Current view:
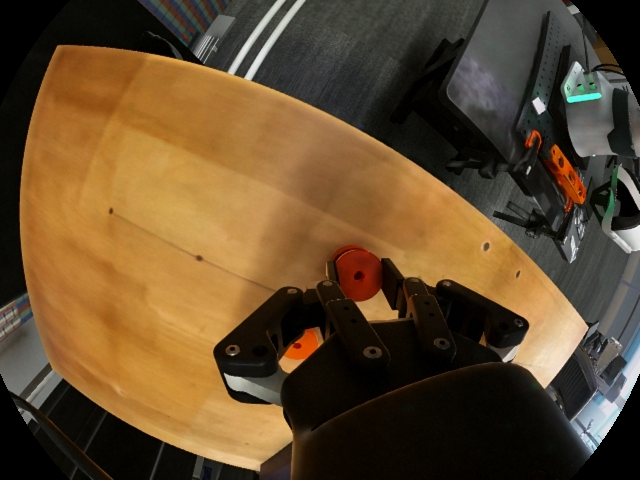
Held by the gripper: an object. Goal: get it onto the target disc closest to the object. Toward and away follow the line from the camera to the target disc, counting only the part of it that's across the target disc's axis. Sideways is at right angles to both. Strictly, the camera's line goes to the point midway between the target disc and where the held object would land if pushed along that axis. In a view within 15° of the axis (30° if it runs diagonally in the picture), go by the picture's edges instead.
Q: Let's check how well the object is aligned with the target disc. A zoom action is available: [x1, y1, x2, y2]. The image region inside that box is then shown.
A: [310, 220, 420, 330]
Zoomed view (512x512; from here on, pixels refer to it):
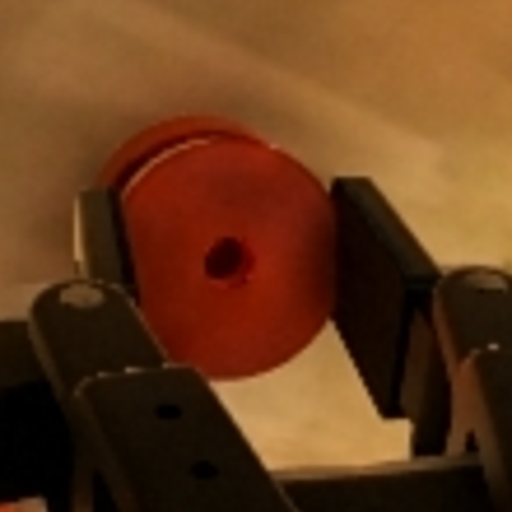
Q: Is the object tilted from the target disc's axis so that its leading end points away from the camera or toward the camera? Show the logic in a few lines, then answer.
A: Leading end at [219, 255]
10 mm back along its center line: [230, 262]
If it were straight, that would be at [233, 283]
The difference has a component of 18.4 px toward the camera
At about 5.76 px/mm, that's 18.4 / 5.76 = 3.2 mm
Its rear end leans asin(3.2 / 10) = 19° that way, so its leading end points away from the camera
Answer: away
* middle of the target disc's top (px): [202, 236]
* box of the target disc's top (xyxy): [92, 131, 309, 334]
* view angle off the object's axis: 12°
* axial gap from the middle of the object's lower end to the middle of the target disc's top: 8.7 mm
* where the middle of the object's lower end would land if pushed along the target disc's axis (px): [207, 232]
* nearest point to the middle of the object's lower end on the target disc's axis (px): [214, 259]
